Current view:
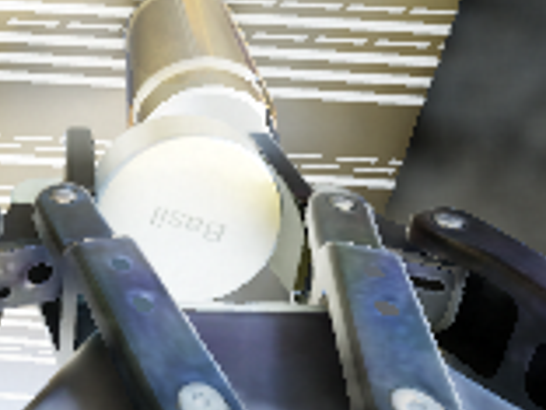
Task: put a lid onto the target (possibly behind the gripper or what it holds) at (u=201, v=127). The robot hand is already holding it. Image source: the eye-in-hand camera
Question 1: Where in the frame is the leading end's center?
(177, 196)
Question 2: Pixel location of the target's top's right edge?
(275, 113)
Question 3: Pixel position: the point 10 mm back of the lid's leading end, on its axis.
(184, 216)
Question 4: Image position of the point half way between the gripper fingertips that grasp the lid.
(163, 156)
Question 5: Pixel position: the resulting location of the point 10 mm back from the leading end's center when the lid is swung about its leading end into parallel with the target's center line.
(181, 222)
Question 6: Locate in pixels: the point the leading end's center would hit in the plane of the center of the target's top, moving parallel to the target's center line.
(166, 125)
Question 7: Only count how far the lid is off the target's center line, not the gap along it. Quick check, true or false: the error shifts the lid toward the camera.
True
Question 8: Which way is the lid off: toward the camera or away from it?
Toward the camera, 3.0 mm.
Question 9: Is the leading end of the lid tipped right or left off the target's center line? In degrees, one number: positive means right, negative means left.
-6
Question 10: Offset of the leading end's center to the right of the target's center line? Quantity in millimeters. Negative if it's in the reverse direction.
-10.0
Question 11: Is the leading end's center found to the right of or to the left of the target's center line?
Left
